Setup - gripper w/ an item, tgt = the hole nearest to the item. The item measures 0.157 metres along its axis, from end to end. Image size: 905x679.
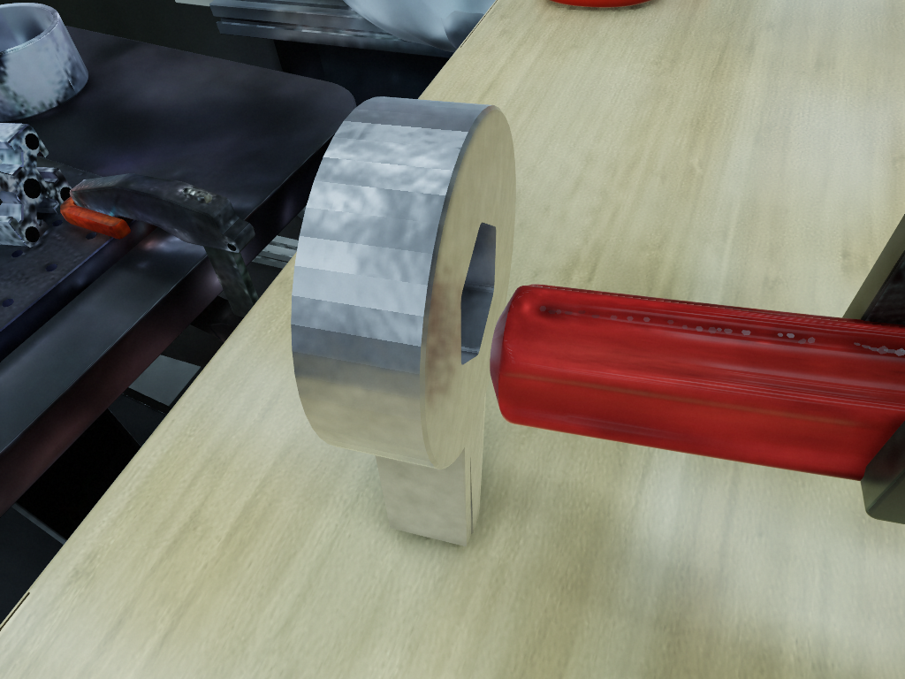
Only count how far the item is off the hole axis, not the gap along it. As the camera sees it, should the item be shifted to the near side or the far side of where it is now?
the far side
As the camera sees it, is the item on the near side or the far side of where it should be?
the near side
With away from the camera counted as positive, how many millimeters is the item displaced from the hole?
-2.0 mm
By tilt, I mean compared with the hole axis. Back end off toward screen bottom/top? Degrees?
Toward screen top, 2°
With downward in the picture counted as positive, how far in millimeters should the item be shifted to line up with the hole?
-9.9 mm
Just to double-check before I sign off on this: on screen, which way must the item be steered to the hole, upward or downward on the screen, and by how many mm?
Upward, 9.9 mm
